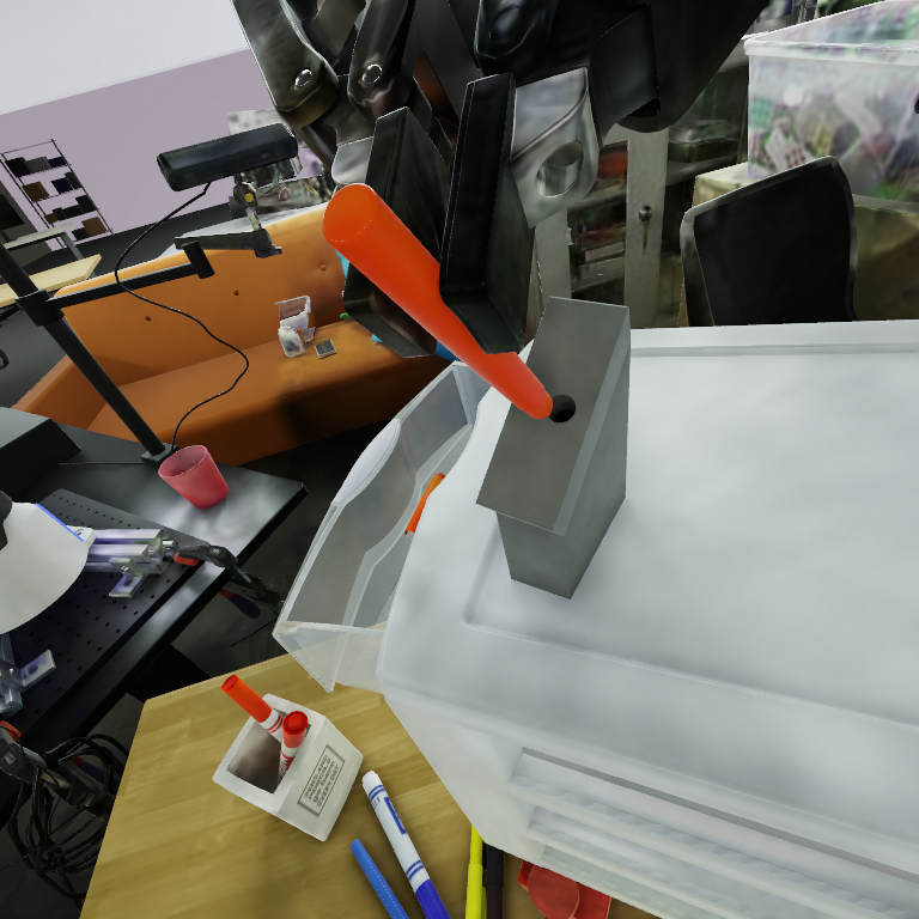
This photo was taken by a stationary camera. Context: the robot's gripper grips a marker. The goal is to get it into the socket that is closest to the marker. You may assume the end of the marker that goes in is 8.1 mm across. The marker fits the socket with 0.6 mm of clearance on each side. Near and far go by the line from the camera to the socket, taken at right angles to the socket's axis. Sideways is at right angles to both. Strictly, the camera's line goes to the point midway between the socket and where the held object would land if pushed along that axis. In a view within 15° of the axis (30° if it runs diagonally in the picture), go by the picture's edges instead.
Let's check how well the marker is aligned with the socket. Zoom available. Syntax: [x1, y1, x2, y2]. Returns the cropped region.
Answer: [500, 340, 620, 460]
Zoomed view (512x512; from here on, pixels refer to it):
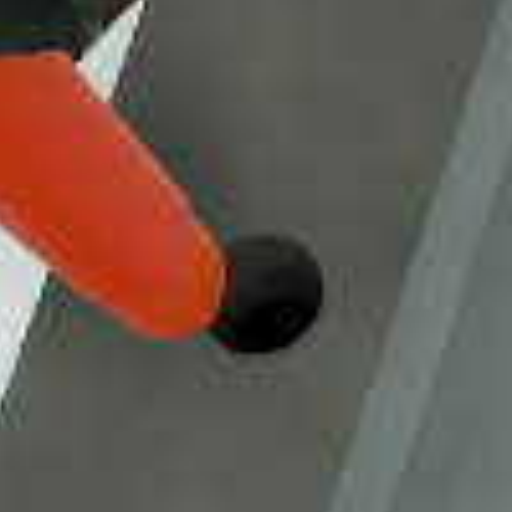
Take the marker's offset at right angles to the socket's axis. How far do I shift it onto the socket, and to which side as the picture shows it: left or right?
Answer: 4.2 mm to the right
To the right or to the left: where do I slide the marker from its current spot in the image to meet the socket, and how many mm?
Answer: To the right, 4.2 mm
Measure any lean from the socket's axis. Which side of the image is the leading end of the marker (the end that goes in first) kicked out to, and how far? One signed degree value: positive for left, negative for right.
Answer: -5°
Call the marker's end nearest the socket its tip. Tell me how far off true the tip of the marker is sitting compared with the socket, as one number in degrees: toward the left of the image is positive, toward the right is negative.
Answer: -5°
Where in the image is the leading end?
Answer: (202, 315)
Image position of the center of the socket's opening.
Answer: (258, 293)
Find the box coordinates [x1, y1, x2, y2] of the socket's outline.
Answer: [195, 233, 323, 353]
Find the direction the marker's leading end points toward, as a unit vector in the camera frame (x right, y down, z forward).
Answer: [0.42, 0.16, 0.89]
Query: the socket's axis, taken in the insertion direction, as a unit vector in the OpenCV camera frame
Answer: [0.36, 0.23, 0.90]
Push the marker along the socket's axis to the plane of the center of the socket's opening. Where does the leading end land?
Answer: (206, 321)
